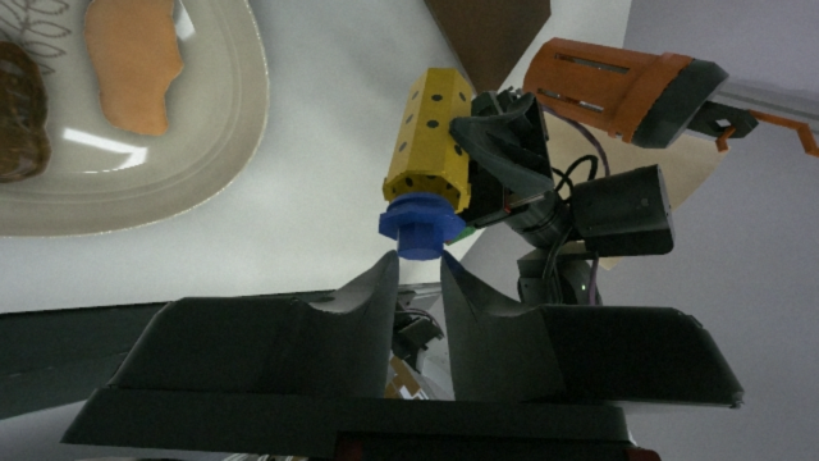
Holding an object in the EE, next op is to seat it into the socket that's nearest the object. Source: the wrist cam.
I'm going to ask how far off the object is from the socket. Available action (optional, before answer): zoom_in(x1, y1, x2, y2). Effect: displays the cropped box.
zoom_in(350, 130, 490, 270)
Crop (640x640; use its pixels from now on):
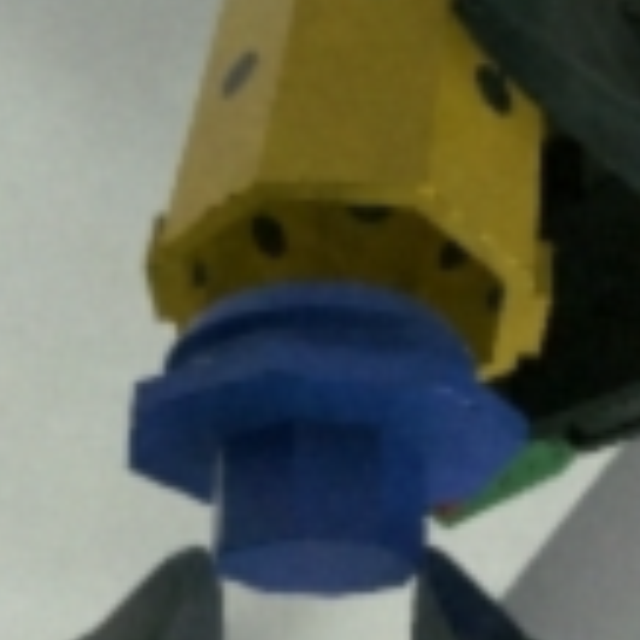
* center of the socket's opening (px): (341, 311)
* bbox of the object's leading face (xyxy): [177, 276, 464, 405]
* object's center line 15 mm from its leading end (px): (318, 459)
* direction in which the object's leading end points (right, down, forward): [0.03, -0.93, 0.36]
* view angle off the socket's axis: 52.5°
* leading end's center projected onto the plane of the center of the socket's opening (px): (326, 310)

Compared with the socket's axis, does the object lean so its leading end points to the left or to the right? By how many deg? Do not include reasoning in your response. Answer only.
7.3° left

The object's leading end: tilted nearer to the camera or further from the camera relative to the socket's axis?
nearer

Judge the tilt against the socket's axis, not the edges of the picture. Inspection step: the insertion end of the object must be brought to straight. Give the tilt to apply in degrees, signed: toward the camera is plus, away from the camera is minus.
-8.9°
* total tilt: 11.5°
